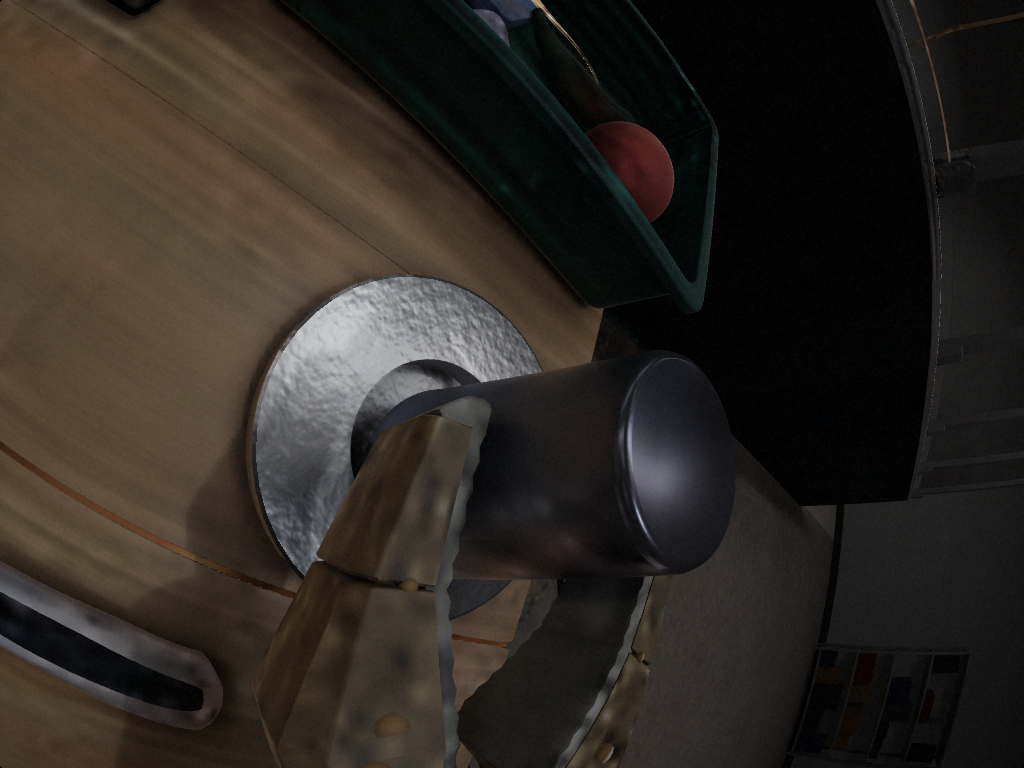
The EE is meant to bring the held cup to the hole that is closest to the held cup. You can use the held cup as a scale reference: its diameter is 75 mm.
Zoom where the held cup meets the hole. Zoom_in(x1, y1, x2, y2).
zoom_in(270, 188, 850, 768)
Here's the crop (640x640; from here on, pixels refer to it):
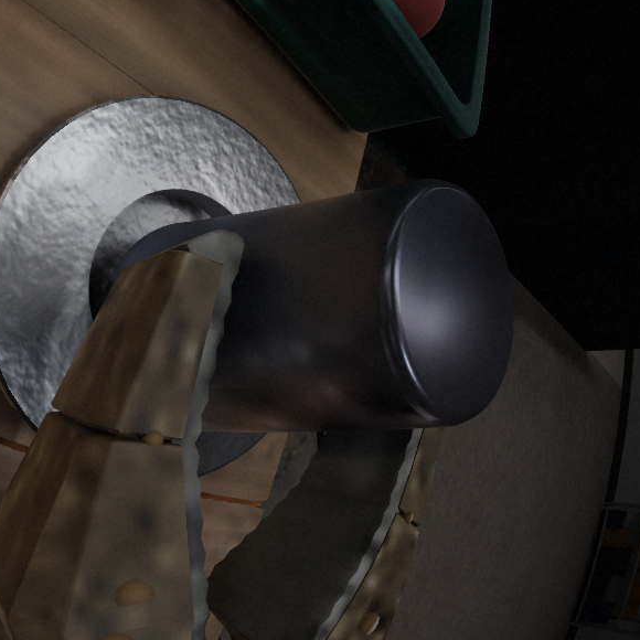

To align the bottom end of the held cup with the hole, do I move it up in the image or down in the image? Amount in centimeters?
1.25 cm up

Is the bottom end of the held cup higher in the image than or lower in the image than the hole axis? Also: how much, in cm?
1.25 cm lower

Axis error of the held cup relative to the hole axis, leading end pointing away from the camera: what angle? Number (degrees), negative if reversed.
5

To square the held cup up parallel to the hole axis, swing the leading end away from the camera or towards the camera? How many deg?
5° towards

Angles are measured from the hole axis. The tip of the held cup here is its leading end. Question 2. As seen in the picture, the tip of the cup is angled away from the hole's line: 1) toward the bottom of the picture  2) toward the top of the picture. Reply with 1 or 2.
1

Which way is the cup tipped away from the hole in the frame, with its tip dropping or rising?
dropping
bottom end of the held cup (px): (201, 326)
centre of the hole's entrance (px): (184, 290)
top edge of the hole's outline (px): (193, 190)
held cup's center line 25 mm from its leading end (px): (240, 323)
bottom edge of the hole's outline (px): (178, 392)
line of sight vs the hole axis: 32°
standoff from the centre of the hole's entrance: 1.09 cm
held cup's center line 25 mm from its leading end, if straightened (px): (246, 331)
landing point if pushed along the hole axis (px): (185, 324)
